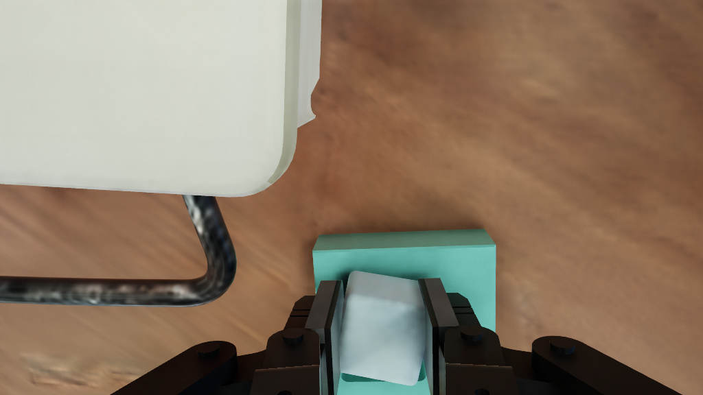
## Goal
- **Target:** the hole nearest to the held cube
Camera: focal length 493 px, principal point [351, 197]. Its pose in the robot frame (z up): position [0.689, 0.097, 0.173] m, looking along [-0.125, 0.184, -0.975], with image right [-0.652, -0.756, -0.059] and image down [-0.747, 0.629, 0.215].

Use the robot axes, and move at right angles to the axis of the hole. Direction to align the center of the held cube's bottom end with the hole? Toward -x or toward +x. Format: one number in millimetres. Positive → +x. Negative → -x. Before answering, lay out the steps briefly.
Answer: Move to the right ≈ 0.5 mm, along [-0.64, -0.77, 0.00]
Move further from the camera ≈ 13.2 mm, along [-0.77, 0.64, 0.00]
x: 0.5 × -0.64 + 13.2 × -0.77 = -10.5 mm
Answer: -10.5
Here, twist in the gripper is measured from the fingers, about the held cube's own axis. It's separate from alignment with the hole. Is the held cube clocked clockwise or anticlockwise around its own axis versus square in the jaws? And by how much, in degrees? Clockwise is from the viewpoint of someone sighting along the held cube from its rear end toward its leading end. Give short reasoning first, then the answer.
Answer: Across its leading end, its midline runs from [343, 302] to [418, 318]
Square in the fingers, that would run from [342, 310] to [419, 309]
So it's rolled about 14° clockwise
Answer: 14° clockwise
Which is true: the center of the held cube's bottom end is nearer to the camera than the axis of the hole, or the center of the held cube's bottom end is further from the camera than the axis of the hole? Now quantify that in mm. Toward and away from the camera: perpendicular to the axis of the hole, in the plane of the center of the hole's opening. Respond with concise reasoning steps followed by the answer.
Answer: Leading end at [380, 310], hole at [382, 340]
Gap along the axis ≈ 4.4 mm
Pushed straight in, it lands at [380, 304]
Its miss has a component of 36.1 px nearer to the camera
Scale that way ≈ 2.73 px/mm
Offset = 36.1 / 2.73 = 13.2 mm
Answer: 13.2 mm nearer
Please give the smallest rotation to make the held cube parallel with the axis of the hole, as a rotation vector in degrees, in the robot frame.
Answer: [-1, 0, 0]
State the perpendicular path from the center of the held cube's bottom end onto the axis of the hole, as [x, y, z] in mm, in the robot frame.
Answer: [-10.4, 8.1, 0.0]
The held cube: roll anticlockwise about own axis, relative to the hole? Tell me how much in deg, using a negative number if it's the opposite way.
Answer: -14
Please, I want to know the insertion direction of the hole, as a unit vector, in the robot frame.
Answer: [0.00, 0.00, -1.00]
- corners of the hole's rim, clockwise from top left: [335, 298], [425, 296], [427, 381], [340, 382]
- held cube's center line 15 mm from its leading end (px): [380, 331]
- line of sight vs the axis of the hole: 29°
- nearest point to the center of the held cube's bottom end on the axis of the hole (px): [382, 347]
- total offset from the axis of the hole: 13.2 mm
